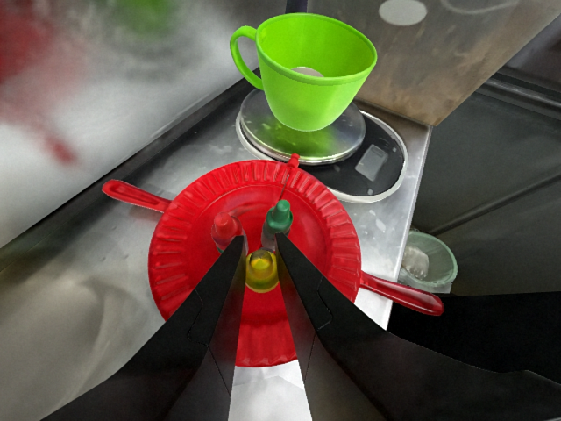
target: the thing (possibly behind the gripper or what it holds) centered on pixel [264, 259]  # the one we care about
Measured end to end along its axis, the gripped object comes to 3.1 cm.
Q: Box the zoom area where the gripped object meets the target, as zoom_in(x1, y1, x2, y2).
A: zoom_in(210, 220, 310, 320)
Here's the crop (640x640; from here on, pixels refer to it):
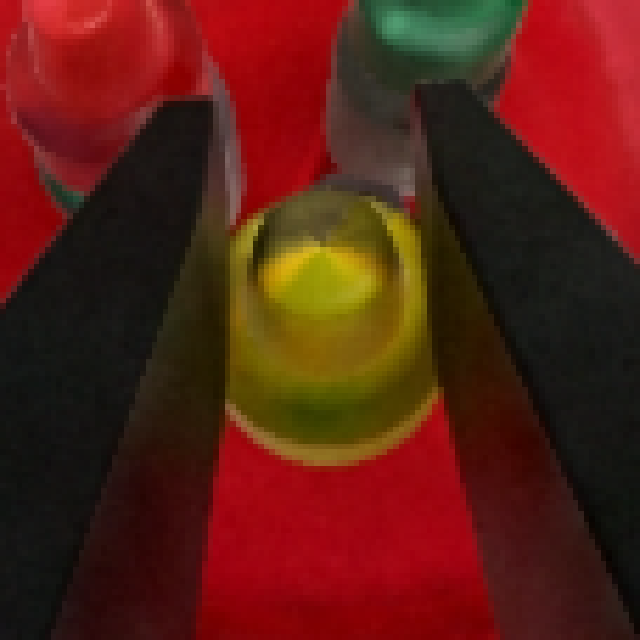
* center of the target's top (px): x=345, y=252
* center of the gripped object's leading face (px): x=332, y=343
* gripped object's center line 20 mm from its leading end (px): x=327, y=290
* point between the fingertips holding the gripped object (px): x=302, y=142
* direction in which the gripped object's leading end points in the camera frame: [-0.07, 0.50, 0.86]
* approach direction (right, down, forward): [-0.08, 0.47, 0.88]

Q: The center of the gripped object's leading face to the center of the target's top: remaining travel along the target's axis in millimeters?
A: Hard to tell from nearly end-on: about 5 to 18 mm. A look from the side would settle it.
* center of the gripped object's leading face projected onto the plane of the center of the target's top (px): x=333, y=356
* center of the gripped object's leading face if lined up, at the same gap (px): x=345, y=233
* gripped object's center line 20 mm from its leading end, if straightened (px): x=331, y=300

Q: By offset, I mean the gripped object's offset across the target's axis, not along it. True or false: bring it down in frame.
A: False

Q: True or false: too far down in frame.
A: True

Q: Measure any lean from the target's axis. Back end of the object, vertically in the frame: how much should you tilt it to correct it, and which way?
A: 2°, down
